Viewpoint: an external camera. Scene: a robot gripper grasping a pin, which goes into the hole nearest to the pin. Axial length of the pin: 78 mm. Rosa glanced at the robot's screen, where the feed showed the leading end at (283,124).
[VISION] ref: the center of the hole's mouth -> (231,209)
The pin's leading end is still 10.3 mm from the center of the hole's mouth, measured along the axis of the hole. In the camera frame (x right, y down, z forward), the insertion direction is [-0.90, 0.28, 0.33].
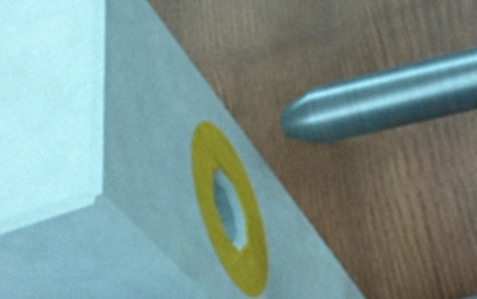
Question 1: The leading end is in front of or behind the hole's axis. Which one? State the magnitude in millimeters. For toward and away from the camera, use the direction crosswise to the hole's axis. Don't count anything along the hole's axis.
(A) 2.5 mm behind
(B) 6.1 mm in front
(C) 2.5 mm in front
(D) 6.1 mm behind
A

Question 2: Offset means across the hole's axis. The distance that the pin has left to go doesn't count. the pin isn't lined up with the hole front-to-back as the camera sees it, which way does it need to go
forward, toward the camera

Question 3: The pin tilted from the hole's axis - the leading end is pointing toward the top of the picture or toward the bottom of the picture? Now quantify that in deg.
up, 5 degrees

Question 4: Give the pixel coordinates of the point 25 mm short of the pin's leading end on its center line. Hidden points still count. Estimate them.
(463,81)

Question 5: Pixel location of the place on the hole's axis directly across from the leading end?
(299,187)

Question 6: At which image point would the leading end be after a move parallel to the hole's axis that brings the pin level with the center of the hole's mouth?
(217,147)

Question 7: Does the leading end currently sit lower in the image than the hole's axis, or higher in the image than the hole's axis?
higher

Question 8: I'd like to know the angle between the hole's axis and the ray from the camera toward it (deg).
72 degrees

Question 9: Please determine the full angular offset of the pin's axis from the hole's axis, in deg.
5 degrees
